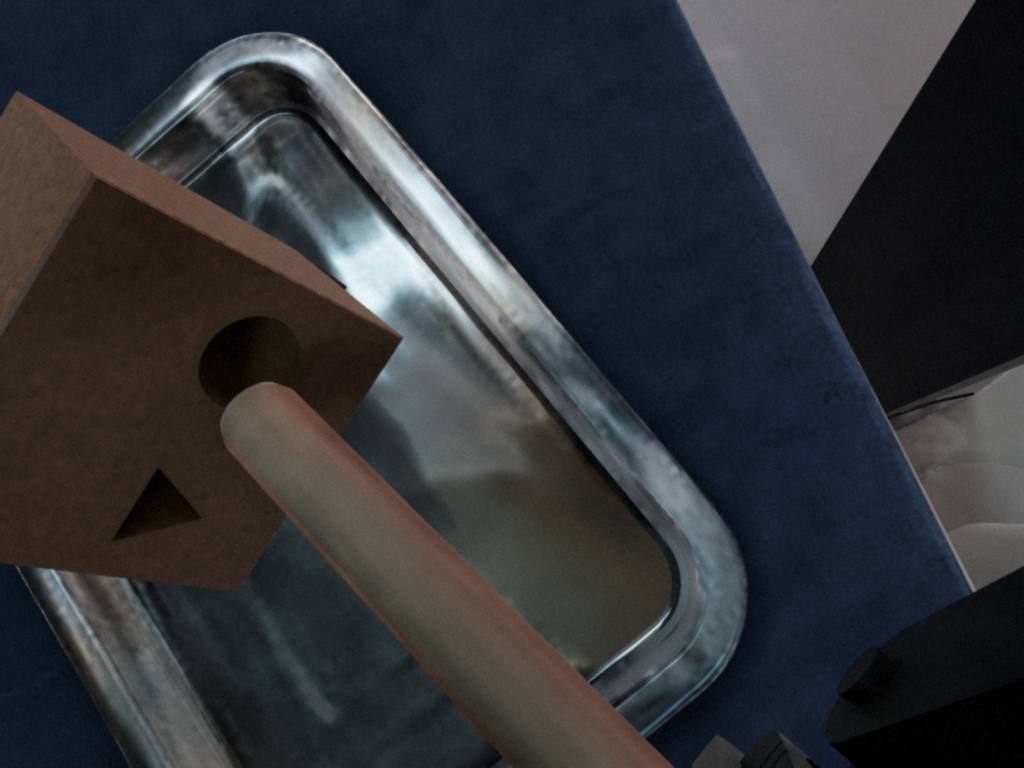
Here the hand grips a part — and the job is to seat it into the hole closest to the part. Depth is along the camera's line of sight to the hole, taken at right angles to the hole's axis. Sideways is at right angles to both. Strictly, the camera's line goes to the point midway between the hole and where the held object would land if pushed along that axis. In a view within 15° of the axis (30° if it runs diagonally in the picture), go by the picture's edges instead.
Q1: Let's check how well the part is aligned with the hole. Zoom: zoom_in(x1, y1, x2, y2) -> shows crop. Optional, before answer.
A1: zoom_in(0, 220, 440, 660)
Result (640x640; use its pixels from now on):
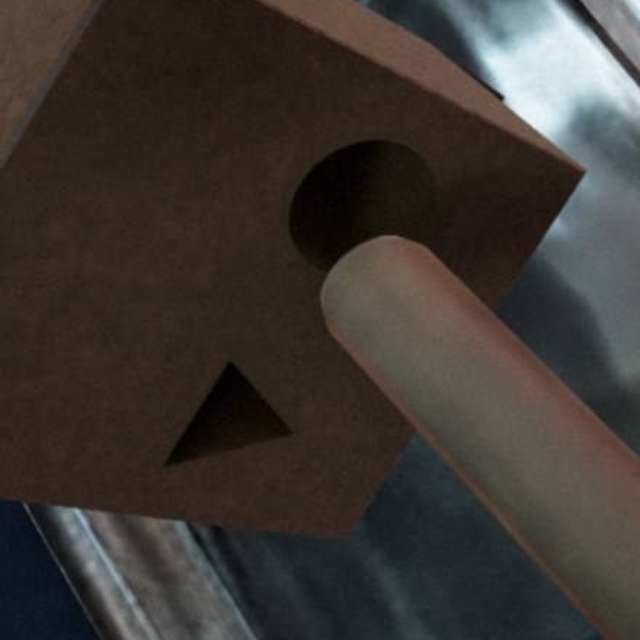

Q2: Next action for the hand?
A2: Tilt the part's rear end 2.6° left and 13.9° closer to the camera, pivoting on its leading end. Shift the part 5.7 mm right and 5.9 mm farther from the camera. Then guide it straight in.

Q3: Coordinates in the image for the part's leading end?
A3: [360, 269]

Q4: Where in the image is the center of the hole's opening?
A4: [365, 209]

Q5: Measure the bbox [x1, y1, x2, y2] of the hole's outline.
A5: [289, 140, 436, 275]

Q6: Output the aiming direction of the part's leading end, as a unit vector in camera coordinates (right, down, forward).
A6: [-0.70, -0.57, 0.43]

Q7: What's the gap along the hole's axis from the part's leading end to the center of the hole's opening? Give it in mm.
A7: 17.4 mm

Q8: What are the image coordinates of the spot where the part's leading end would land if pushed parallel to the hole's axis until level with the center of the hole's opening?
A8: [309, 208]

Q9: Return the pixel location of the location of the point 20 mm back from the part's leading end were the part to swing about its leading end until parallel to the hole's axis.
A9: [428, 352]
